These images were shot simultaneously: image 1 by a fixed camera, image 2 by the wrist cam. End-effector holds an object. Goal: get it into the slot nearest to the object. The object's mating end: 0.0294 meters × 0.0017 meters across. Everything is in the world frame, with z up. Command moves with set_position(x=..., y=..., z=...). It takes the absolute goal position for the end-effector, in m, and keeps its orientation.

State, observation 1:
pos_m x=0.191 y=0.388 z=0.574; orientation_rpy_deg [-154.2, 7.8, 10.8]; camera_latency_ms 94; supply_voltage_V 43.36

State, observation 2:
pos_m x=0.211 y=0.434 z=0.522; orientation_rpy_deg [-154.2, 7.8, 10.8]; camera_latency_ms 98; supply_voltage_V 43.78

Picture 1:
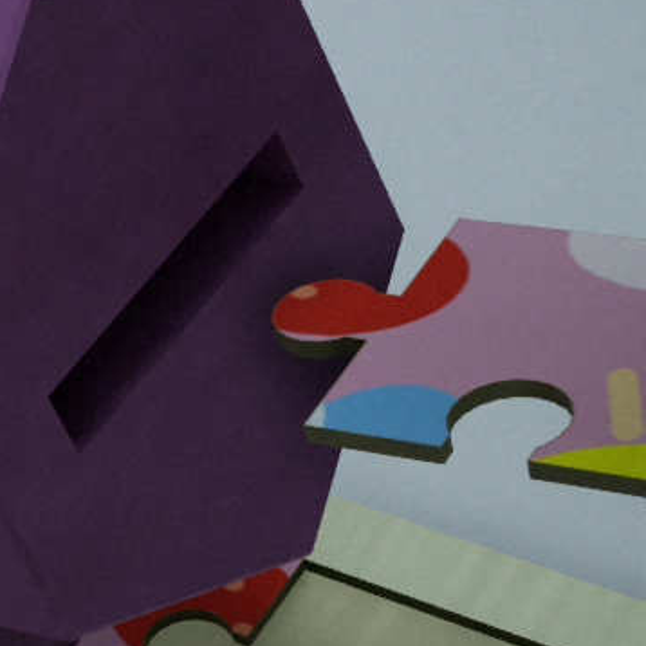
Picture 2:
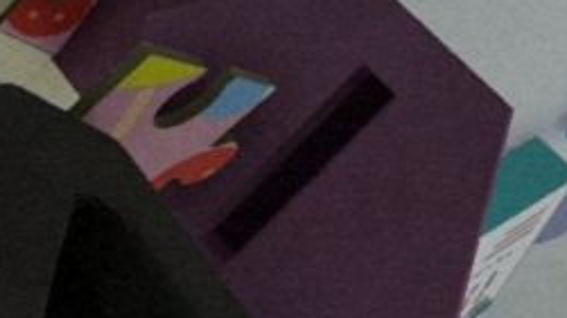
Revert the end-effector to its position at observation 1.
set_position(x=0.191, y=0.388, z=0.574)
